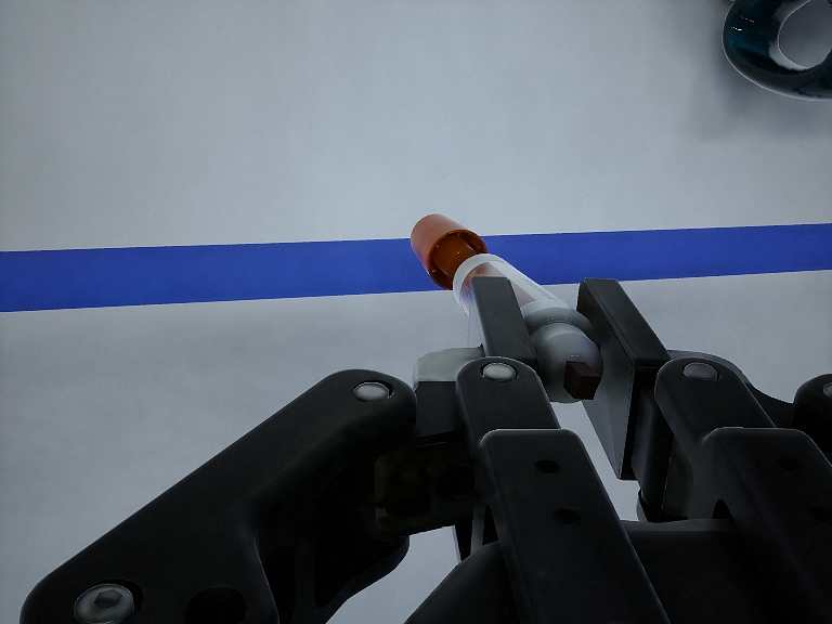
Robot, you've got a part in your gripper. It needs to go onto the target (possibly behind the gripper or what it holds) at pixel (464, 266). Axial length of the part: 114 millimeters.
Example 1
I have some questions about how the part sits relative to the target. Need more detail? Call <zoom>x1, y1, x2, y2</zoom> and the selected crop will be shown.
<zoom>400, 220, 520, 340</zoom>
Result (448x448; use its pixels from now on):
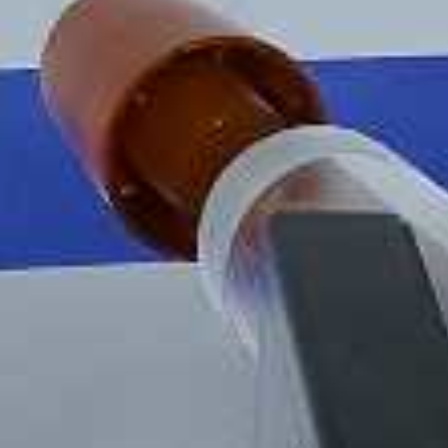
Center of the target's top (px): (240, 173)
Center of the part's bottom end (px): (314, 242)
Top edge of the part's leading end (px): (314, 124)
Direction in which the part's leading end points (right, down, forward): [-0.06, -0.17, 0.98]
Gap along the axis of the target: 4.3 mm
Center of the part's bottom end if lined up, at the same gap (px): (259, 192)
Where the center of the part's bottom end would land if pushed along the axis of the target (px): (294, 223)
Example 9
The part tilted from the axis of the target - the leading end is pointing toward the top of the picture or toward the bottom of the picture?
Down
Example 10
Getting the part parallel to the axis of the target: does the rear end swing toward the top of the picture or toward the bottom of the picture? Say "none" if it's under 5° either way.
Down
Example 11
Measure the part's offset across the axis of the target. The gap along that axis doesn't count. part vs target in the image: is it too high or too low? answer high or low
low
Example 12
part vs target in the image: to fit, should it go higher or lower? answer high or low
high
